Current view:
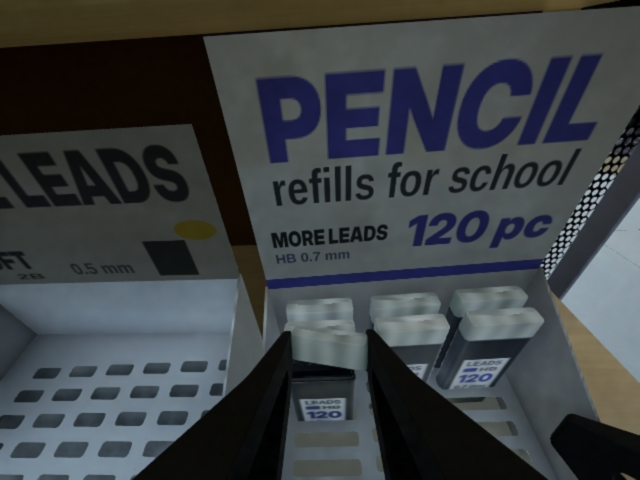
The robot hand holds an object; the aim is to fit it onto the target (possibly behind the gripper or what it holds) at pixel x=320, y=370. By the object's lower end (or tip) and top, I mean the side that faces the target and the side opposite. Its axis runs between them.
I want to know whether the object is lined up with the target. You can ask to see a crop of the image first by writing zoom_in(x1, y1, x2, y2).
zoom_in(250, 270, 390, 410)
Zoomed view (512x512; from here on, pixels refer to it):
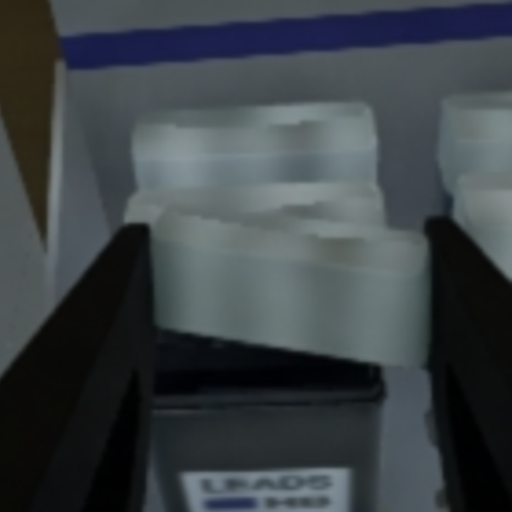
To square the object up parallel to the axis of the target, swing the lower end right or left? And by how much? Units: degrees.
1.7 deg right
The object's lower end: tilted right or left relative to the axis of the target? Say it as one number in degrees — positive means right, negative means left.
-1.7
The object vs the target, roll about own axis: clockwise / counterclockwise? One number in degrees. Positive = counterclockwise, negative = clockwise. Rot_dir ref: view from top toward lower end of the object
-15.3
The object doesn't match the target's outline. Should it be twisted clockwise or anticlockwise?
anticlockwise
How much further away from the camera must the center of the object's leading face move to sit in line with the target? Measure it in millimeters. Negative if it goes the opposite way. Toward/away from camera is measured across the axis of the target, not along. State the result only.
1.8
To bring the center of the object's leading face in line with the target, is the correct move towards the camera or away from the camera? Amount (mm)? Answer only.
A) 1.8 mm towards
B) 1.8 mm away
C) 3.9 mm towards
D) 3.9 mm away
B
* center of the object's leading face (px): x=289, y=325
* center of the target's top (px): x=256, y=366
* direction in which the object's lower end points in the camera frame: [0.04, 0.97, 0.22]
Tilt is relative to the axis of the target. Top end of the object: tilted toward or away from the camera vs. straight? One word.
away
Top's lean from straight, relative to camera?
23.3° away from the camera.
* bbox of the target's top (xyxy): [134, 336, 377, 397]
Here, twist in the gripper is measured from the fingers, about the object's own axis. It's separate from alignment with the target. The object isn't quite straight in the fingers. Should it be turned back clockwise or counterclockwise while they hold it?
It should be turned back counterclockwise, 15.3 degrees.
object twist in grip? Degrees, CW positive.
+15.3°
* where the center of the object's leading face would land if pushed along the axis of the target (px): x=292, y=377
